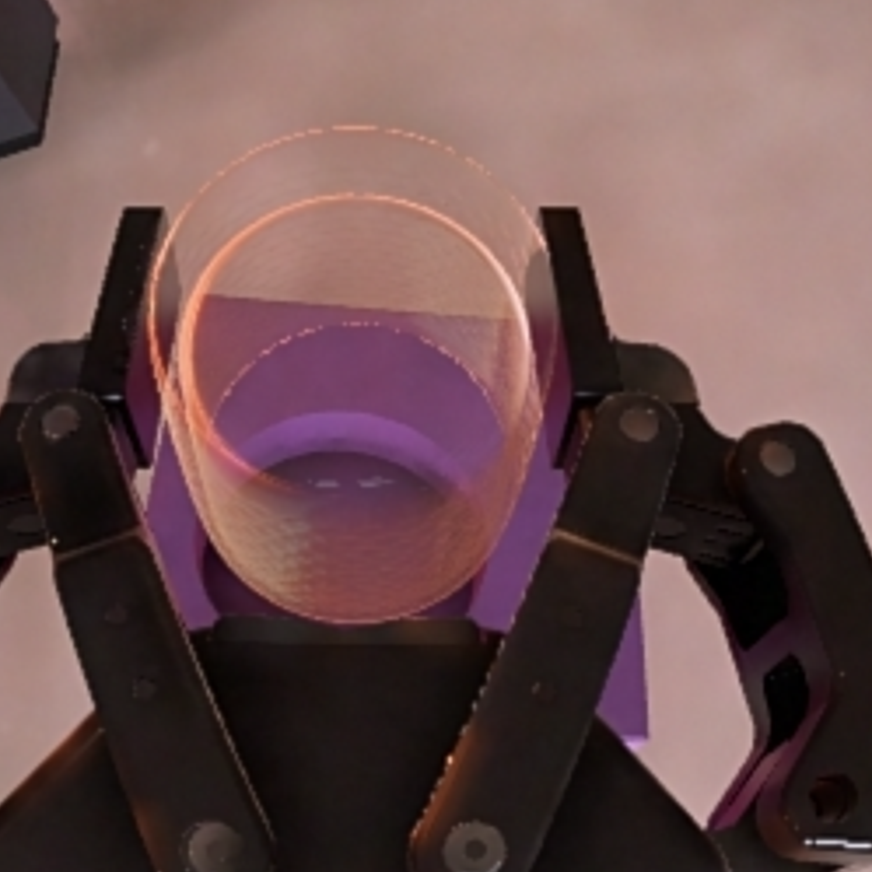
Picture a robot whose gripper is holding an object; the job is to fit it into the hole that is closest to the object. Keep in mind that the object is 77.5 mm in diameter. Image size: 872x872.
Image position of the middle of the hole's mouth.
(341, 535)
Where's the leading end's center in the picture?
(355, 463)
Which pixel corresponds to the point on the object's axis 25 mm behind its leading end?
(355, 431)
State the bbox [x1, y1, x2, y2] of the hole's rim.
[194, 412, 488, 675]
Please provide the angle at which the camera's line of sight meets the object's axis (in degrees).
16
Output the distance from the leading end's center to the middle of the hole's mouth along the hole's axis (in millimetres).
35.0
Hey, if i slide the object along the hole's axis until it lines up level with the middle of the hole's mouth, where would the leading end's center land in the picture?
(348, 523)
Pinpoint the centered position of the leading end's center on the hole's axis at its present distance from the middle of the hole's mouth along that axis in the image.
(348, 476)
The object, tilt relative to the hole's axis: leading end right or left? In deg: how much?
2° right
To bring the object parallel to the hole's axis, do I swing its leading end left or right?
Left
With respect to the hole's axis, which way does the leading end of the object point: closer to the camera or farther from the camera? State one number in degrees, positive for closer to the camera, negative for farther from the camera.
-13
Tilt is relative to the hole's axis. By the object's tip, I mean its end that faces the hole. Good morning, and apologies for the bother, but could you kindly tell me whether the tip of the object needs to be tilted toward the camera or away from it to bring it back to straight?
Toward
